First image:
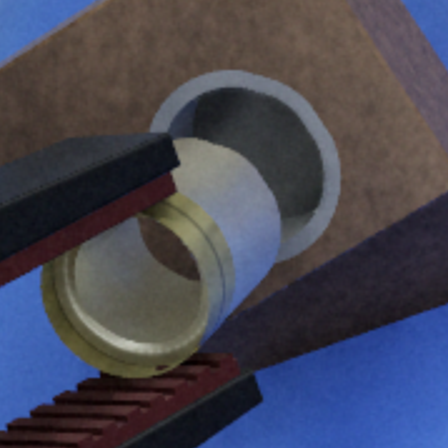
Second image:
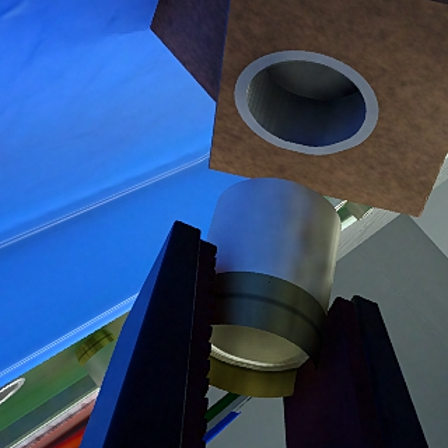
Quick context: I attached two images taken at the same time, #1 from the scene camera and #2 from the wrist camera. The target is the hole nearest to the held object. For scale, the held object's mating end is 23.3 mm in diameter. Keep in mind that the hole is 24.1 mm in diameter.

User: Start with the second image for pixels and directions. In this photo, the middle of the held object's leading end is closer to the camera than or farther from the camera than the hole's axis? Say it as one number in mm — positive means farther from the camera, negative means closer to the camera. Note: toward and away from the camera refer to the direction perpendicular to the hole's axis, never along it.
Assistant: 3.0
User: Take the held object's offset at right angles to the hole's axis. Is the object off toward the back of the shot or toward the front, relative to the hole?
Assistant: Toward the back
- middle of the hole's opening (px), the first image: [242, 168]
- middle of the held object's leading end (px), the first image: [199, 219]
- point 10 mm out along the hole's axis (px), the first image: [220, 191]
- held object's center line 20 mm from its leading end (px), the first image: [150, 268]
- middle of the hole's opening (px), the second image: [305, 105]
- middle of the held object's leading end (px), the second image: [278, 217]
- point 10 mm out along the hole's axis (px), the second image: [297, 142]
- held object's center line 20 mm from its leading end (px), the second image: [257, 310]
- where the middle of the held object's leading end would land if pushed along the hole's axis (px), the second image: [302, 115]
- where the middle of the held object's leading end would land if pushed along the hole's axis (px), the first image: [259, 159]
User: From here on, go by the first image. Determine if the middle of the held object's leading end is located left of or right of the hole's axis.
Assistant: right
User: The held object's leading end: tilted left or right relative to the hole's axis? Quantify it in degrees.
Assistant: 0 degrees
